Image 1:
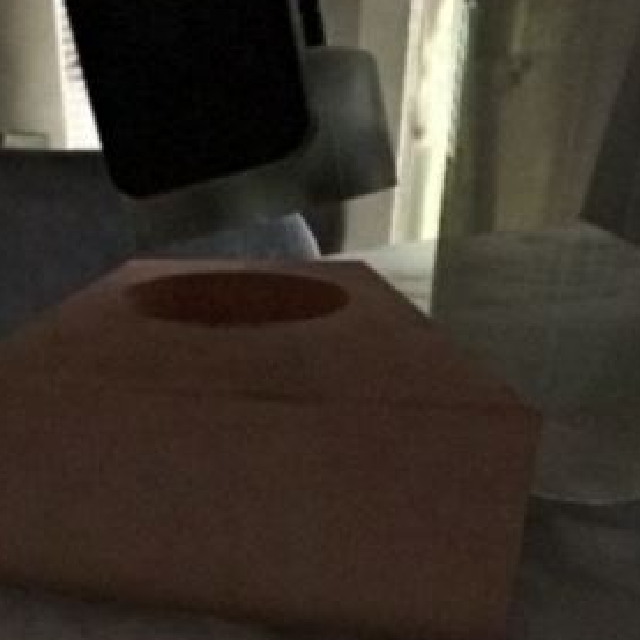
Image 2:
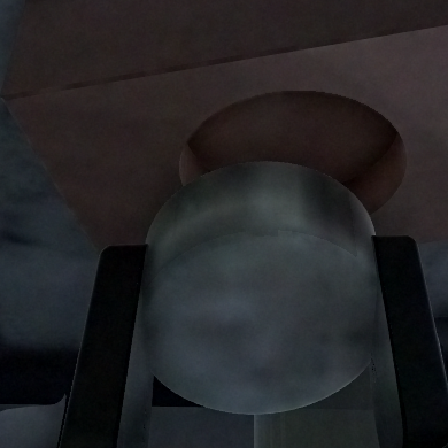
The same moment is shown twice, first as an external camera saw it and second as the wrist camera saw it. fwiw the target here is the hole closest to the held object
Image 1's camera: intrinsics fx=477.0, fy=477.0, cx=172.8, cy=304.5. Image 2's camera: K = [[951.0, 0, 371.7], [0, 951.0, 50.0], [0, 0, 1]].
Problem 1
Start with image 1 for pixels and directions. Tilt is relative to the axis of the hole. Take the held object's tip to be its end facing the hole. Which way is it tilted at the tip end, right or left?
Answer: right
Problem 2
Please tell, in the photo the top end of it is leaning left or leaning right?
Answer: left
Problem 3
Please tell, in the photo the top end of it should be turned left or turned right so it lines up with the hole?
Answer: right
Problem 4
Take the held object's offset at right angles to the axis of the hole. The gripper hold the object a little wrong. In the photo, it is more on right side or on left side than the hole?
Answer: Right side
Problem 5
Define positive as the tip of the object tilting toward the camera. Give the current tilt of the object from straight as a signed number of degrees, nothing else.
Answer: 4.4
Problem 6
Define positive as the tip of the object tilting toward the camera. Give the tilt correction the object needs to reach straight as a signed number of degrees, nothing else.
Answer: -4.4
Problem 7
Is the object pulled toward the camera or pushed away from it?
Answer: pulled
